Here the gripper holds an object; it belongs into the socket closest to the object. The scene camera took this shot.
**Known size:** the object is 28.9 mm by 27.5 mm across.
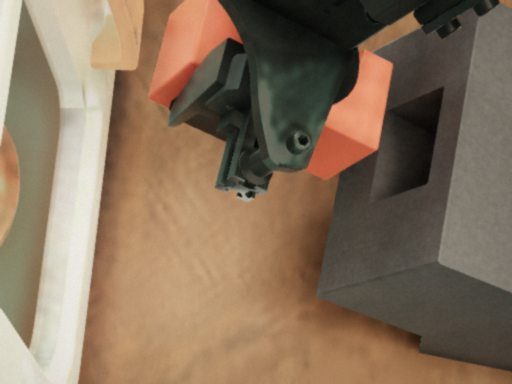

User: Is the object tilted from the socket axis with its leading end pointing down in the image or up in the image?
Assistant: Down
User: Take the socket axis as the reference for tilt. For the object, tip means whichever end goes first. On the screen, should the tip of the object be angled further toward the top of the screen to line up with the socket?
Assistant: Yes
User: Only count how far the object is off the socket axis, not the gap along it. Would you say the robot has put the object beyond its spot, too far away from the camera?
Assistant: Yes
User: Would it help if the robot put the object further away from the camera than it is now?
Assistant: No
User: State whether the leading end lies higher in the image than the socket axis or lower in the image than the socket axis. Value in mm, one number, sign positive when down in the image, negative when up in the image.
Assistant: -0.7
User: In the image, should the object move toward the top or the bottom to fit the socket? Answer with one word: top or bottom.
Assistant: bottom
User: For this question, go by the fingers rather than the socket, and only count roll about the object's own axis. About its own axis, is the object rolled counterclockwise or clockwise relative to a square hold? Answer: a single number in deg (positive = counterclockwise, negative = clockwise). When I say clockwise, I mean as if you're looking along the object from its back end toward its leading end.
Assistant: 2.1
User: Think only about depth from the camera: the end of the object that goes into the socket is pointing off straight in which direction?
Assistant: Toward the camera
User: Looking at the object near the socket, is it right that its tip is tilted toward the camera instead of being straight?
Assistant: Yes
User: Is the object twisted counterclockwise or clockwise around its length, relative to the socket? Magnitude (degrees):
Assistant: Counterclockwise, 5.9°
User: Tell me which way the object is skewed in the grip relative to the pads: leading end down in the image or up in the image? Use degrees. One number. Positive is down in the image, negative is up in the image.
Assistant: -0.5
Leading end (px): (359, 123)
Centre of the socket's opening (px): (406, 146)
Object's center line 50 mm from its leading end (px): (210, 51)
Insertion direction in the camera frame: [0.84, 0.34, 0.42]
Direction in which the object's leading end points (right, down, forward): [0.85, 0.38, 0.37]
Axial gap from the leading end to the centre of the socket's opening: 10.6 mm
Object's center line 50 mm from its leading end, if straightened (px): (211, 57)
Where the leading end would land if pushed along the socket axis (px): (389, 135)
